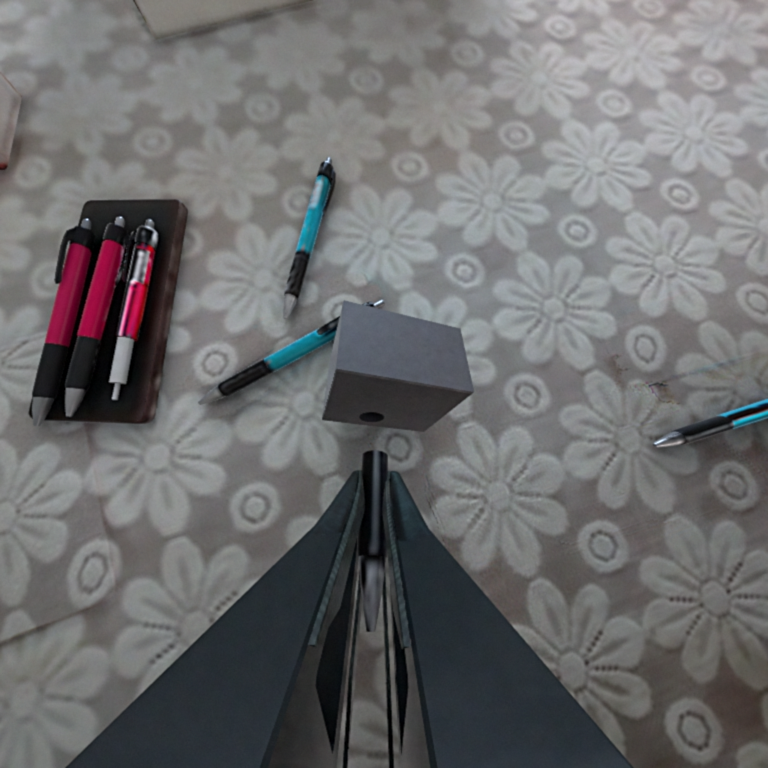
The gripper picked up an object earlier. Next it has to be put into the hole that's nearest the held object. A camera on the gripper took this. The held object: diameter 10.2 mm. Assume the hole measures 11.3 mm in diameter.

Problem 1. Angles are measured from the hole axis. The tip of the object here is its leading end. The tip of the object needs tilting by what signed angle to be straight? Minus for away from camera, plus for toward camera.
+9°

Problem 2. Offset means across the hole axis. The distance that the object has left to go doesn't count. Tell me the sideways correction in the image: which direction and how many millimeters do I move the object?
Left, 1.6 mm

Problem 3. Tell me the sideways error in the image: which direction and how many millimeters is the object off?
Right, 1.6 mm

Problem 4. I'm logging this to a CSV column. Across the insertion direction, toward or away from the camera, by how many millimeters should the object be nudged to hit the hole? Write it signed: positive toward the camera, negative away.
-5.6

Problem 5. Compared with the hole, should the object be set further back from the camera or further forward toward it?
Further back
